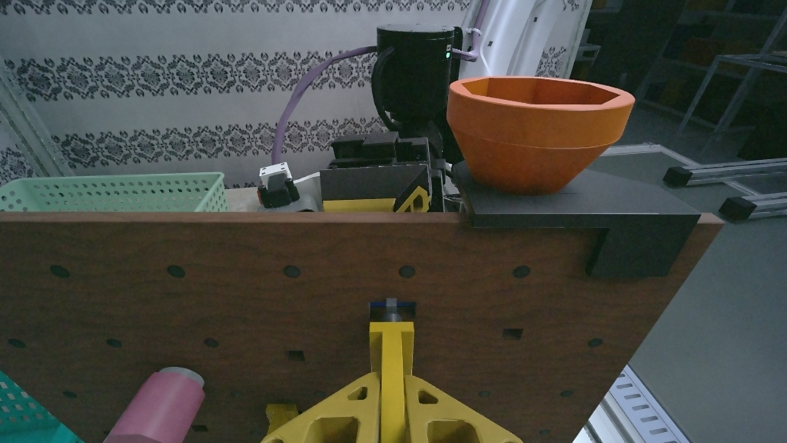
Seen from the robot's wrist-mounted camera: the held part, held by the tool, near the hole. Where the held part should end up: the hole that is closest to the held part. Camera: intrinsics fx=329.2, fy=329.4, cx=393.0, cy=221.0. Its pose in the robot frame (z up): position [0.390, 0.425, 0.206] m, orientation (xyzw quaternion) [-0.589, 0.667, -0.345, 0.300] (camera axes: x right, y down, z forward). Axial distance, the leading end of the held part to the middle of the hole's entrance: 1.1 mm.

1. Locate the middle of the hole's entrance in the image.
(392, 310)
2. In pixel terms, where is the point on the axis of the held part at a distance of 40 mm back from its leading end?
(392, 423)
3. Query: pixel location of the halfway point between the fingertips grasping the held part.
(392, 387)
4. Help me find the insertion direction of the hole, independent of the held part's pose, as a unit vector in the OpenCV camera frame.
[-0.01, -0.56, 0.83]
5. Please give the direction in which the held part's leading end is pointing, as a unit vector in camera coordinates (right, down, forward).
[-0.02, -0.52, 0.85]
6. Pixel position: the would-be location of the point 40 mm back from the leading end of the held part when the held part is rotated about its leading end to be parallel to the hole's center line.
(390, 426)
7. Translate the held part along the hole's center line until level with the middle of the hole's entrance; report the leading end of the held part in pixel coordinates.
(391, 310)
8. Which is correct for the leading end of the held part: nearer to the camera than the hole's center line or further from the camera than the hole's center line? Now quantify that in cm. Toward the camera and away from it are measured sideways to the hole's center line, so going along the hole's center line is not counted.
0.0 cm
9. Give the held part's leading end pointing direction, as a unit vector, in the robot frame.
[0.99, -0.11, -0.07]
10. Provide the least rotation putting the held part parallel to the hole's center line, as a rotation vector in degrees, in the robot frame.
[0, -3, -1]
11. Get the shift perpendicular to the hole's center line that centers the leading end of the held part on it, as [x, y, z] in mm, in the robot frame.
[-0.1, -0.5, 0.1]
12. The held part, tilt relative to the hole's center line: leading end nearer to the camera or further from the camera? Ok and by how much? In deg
Further, 3°
